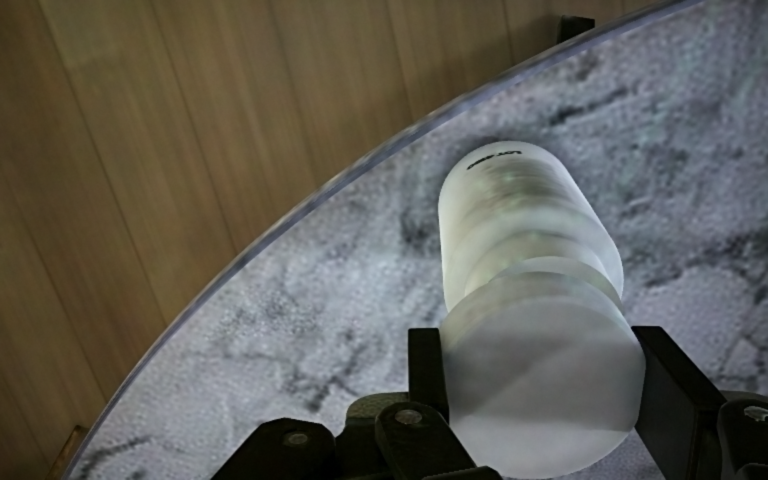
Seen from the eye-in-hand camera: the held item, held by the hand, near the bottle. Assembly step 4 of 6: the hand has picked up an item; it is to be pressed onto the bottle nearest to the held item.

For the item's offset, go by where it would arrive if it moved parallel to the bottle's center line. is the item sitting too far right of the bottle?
no

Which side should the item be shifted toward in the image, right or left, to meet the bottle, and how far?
Right, 6 mm

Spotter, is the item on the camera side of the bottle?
Yes

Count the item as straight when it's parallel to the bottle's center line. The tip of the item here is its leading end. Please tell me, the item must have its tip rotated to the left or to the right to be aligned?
To the right.
